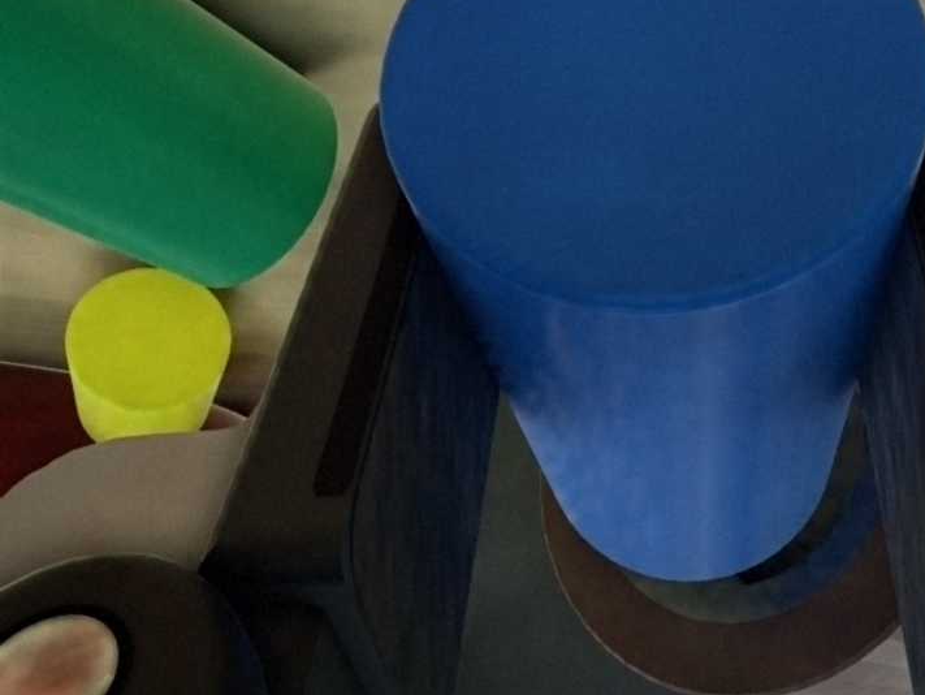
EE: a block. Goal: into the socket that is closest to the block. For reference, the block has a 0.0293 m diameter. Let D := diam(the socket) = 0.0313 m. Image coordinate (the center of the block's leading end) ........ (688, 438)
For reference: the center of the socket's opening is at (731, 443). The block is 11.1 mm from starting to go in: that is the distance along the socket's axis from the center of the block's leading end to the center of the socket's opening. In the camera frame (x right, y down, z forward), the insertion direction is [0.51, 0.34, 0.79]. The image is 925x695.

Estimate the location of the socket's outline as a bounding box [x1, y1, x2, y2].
[614, 311, 863, 586]
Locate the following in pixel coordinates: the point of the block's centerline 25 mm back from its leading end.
(679, 337)
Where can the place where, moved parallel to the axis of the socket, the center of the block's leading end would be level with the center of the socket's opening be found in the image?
(737, 462)
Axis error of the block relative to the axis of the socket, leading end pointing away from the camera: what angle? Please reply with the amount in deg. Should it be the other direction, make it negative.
23
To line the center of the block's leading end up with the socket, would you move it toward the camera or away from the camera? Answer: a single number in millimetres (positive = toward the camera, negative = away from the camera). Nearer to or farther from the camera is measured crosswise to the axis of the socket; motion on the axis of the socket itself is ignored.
-1.7
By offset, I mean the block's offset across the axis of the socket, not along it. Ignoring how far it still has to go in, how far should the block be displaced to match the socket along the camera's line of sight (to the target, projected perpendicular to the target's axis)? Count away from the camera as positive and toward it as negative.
+1.7 mm
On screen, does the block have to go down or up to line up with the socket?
Up
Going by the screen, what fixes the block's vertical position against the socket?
Bring it higher
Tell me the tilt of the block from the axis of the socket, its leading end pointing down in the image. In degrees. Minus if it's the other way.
17
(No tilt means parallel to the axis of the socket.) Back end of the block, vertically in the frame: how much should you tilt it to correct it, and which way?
17°, down
